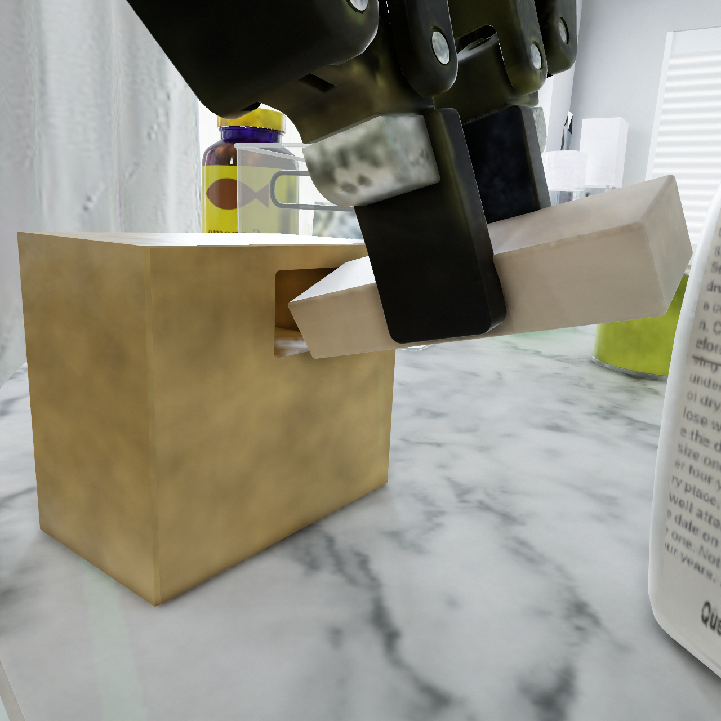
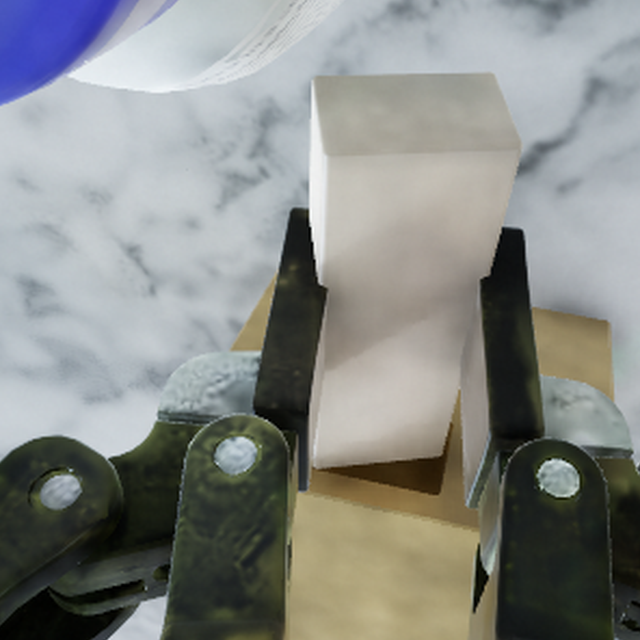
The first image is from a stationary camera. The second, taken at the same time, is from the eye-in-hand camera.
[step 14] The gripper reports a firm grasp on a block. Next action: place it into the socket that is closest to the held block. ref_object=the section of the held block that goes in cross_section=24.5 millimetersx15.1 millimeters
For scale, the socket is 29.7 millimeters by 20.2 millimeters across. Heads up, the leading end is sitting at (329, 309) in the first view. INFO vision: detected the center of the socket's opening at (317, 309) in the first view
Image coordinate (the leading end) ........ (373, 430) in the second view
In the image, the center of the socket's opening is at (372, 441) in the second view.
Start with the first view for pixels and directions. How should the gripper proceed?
Tilt the block's tail end 15 degrees down in the image and 6 degrees away from the camera, pivoting on its leading end. Turn it 21 degrees clockwise, as seen from its tail end. Then push it straight in.

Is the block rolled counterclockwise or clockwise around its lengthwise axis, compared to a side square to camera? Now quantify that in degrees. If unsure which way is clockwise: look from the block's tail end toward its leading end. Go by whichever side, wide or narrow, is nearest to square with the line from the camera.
counterclockwise, 19 degrees

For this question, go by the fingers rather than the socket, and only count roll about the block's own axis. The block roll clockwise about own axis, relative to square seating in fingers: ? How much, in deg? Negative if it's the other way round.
-11
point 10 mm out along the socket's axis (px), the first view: (349, 314)
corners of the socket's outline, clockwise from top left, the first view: (275, 270), (356, 266), (353, 341), (274, 358)
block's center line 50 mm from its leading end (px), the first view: (518, 270)
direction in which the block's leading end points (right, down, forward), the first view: [-0.75, 0.09, 0.66]
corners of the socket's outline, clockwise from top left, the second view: (313, 393), (454, 422), (439, 496), (283, 462)
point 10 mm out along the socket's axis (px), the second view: (376, 403)
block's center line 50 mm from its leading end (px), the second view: (396, 254)
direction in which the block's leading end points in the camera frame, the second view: [-0.09, 0.67, 0.74]
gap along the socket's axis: 4 mm
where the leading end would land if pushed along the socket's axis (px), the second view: (371, 443)
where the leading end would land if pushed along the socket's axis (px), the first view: (318, 307)

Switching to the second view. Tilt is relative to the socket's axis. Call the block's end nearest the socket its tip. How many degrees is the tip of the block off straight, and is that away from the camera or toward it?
16°, away from the camera

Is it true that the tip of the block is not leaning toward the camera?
Yes
